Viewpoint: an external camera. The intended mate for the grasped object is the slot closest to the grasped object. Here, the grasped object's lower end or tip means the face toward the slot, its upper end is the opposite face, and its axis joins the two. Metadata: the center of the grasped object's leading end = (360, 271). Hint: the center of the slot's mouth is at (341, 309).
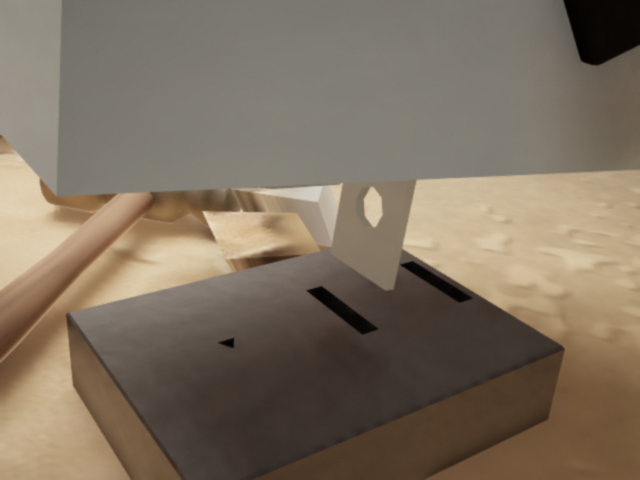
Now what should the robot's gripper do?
Swing the grasped object's upper end 4 degrees left and 6 degrees towards the camera, pivoting on its lower end. Shift the grasped object 4.3 mm left and 7.6 mm away from the camera. Then push it straight in.
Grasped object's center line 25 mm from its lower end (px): (377, 179)
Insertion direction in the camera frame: [-0.06, 0.90, 0.42]

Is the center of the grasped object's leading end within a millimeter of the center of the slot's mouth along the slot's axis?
No
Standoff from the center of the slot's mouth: 16.3 mm
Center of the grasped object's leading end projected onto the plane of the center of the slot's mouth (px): (355, 324)
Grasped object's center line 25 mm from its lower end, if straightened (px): (369, 181)
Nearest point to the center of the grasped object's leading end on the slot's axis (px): (345, 256)
